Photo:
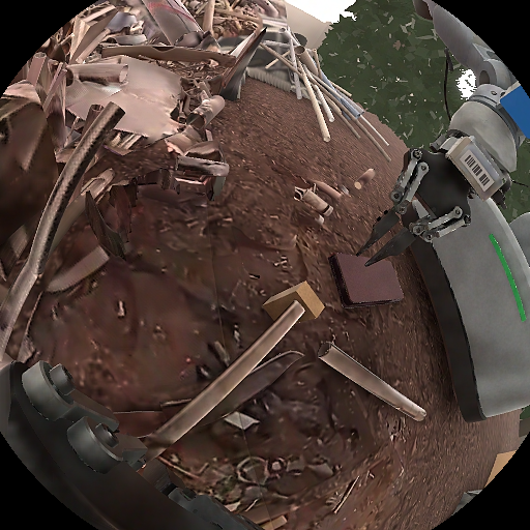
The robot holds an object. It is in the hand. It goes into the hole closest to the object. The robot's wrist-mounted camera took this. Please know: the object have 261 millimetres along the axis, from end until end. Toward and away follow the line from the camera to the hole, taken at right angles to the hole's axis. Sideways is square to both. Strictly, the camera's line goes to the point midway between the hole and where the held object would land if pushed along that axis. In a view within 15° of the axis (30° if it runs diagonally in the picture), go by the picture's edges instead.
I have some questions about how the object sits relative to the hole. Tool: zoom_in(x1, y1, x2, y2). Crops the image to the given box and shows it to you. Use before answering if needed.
zoom_in(250, 270, 360, 380)
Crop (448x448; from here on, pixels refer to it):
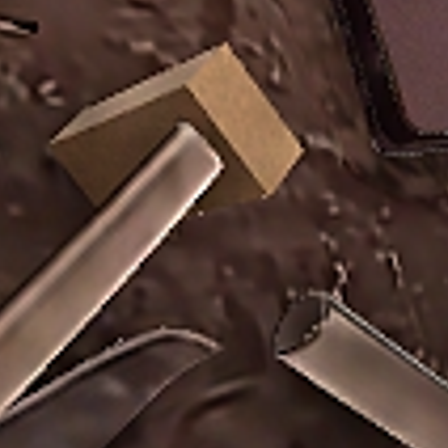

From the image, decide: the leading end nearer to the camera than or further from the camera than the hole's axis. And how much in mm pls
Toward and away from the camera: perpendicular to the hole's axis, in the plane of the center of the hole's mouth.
0.7 mm nearer

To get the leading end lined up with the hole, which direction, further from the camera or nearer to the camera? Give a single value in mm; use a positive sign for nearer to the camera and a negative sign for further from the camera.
-0.7

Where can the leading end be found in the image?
[201, 144]

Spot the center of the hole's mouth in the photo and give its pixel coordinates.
[198, 140]

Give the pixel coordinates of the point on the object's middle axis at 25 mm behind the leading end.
[135, 217]

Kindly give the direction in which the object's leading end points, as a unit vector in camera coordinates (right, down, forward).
[0.62, -0.47, 0.63]

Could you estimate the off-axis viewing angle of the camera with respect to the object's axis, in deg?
51

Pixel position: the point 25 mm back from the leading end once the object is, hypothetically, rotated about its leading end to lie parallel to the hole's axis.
[135, 218]

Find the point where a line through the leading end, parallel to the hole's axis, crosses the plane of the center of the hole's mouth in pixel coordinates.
[203, 142]

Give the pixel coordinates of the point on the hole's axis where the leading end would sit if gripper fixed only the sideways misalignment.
[196, 142]
